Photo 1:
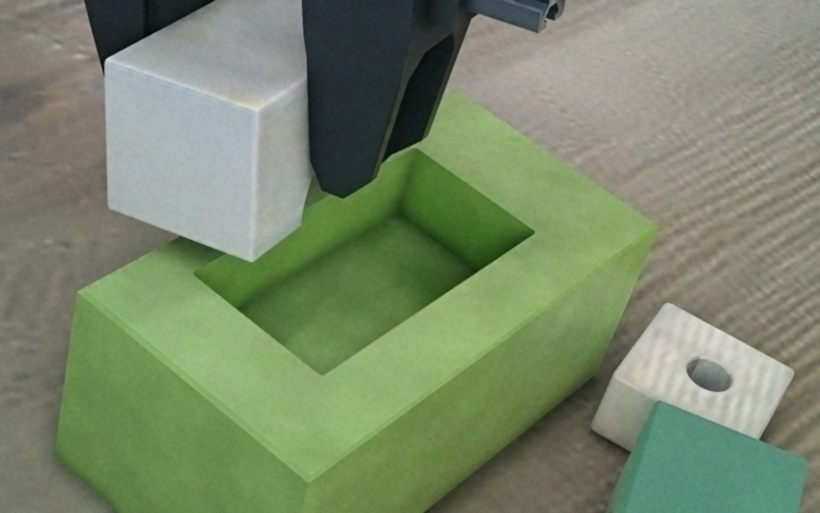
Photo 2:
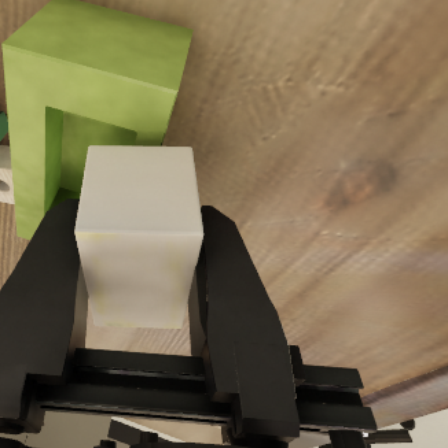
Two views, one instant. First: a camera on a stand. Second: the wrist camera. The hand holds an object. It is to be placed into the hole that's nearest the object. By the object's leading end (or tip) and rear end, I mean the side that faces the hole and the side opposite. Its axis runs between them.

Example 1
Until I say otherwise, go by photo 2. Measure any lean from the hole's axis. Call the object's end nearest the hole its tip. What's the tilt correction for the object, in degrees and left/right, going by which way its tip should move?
13° right
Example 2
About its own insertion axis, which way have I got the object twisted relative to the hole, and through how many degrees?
Counterclockwise, through 9 degrees.
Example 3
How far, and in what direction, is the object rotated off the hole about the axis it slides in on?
9 degrees counterclockwise
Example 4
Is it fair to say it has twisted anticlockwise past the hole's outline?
Yes
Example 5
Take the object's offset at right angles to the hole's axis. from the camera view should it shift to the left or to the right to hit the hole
to the left
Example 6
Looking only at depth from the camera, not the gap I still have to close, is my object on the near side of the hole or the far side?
It's on the near side.
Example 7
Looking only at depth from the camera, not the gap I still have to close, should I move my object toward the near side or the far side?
Toward the far side.
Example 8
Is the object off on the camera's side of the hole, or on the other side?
the camera's side
